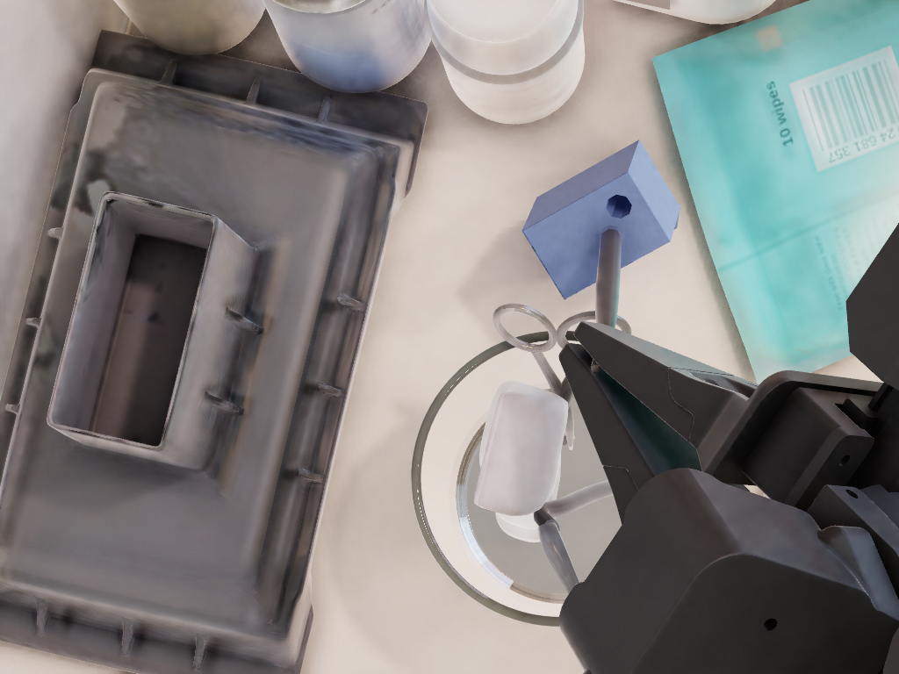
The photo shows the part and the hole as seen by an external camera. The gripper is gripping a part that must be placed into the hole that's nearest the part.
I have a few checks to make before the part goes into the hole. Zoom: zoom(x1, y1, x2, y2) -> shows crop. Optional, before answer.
zoom(560, 180, 690, 310)
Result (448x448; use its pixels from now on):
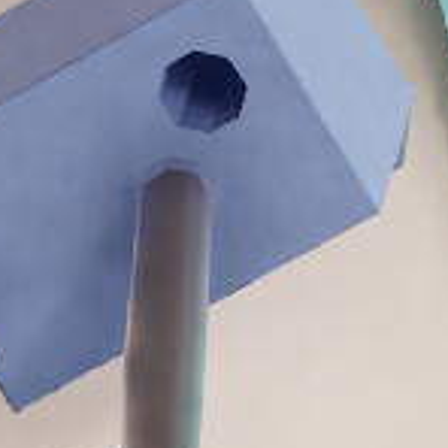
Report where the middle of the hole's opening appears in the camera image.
x=203, y=91
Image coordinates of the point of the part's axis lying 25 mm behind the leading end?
x=165, y=286
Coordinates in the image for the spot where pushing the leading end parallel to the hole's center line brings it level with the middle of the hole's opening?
x=180, y=172
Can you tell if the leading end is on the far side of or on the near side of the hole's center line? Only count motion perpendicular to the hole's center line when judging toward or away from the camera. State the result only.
Far side
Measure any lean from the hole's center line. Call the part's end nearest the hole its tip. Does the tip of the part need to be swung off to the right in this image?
Yes.
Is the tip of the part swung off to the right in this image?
No.
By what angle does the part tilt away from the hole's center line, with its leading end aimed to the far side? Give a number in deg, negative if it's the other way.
-1
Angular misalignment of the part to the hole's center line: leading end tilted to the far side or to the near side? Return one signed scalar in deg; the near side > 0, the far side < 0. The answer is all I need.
1
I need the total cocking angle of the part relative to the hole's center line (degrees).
4
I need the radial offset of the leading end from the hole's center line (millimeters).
6.9
